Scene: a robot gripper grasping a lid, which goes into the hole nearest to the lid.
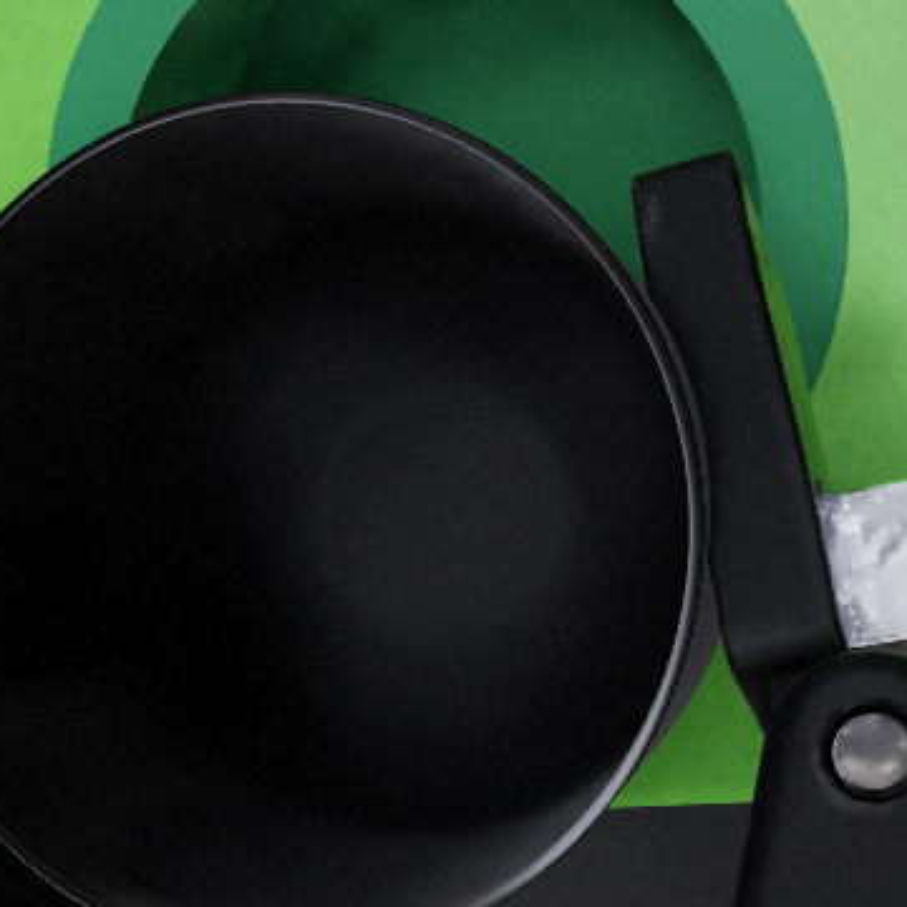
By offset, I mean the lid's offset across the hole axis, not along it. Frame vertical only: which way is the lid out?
Toward the bottom

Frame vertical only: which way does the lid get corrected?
Toward the top

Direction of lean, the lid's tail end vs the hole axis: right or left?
Left

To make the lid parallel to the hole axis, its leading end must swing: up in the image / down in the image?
Up

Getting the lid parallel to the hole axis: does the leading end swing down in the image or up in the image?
Up
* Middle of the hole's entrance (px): (424, 235)
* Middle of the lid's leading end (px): (451, 519)
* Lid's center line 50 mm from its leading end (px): (275, 523)

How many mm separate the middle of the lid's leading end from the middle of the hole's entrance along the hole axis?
Hard to tell from nearly end-on: roughly 0 to 16 mm. A side view would settle it.
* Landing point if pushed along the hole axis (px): (459, 507)
